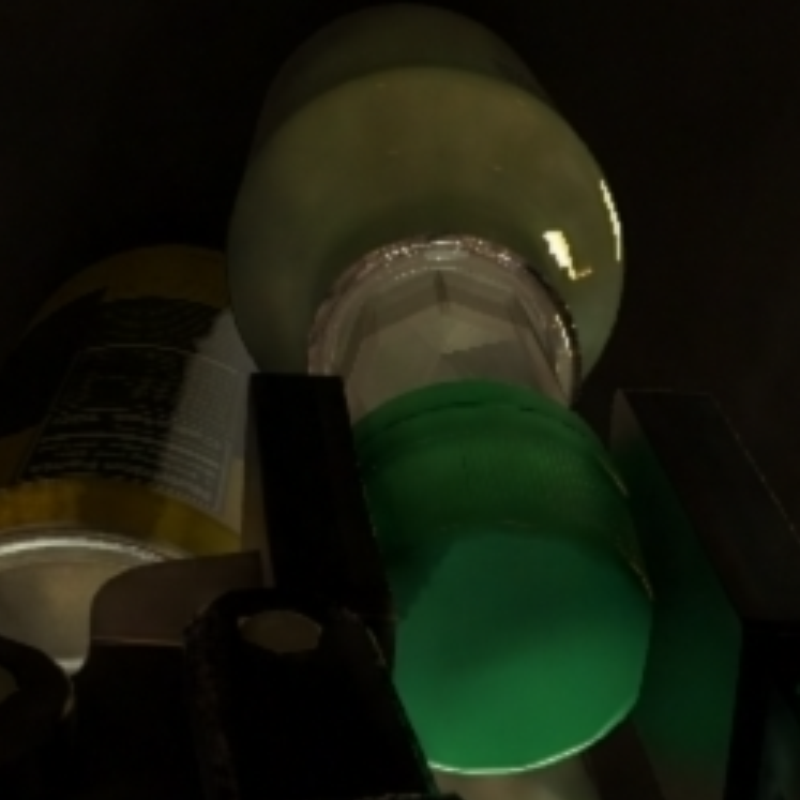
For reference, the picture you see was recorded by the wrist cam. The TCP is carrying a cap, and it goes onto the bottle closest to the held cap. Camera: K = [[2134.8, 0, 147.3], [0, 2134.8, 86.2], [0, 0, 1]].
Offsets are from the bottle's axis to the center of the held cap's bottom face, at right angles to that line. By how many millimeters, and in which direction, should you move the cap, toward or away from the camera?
2.3 mm toward the camera
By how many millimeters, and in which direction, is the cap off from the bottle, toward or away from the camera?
2.3 mm away from the camera
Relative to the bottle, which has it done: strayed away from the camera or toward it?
away
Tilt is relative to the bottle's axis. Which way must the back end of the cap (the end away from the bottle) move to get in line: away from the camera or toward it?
Toward it
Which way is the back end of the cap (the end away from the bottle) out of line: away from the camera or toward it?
Away from the camera
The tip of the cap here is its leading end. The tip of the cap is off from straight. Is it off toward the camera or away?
toward
